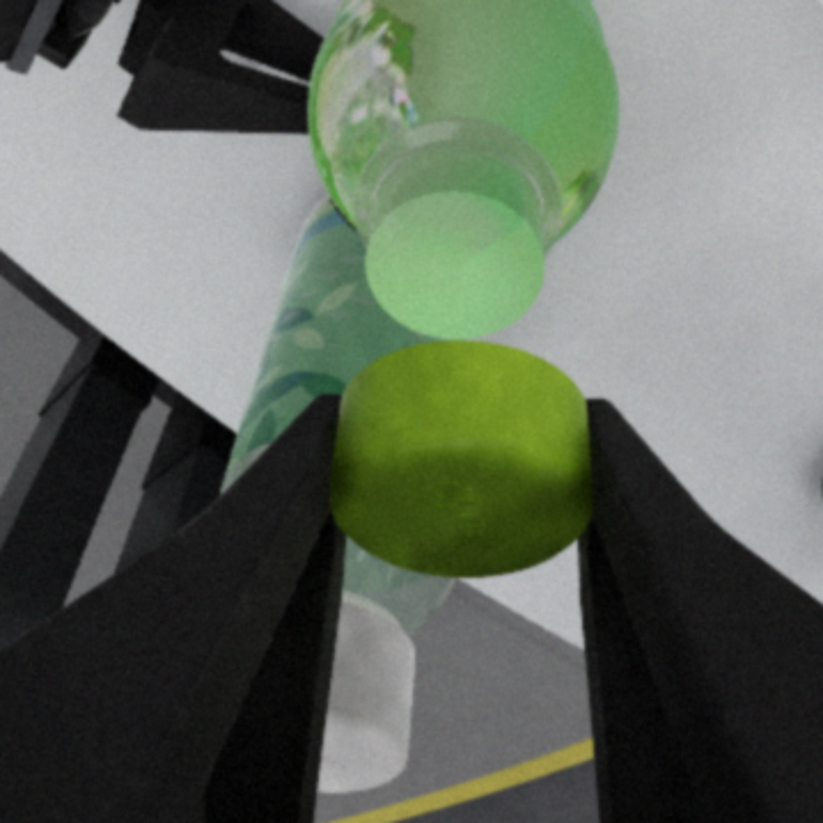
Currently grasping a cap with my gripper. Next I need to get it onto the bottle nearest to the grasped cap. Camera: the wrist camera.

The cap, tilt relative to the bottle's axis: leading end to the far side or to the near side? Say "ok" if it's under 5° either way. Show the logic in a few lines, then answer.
If it were straight, the cap would be seen about 44° from end-on
It's seen about 52° from end-on
Its tail end leans 52 - 44 = 8° to the far side, so its leading end points to the near side
So: near side
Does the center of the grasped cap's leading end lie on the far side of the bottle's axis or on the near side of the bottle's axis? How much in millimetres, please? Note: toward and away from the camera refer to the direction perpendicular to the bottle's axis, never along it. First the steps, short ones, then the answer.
Leading end at [463, 425], bottle at [454, 269]
Gap along the axis ≈ 27.2 mm
Pushed straight on, it lands at [466, 294]
Its miss has a component of 24.7 px to the far side
Scale that way ≈ 5.69 px/mm
Offset = 24.7 / 5.69 = 4.3 mm
So: 4.3 mm to the far side
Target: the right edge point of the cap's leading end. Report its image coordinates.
[588, 428]
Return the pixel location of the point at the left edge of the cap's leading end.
[339, 418]
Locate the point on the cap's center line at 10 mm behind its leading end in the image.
[461, 493]
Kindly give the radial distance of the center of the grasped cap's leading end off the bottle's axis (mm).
4.7
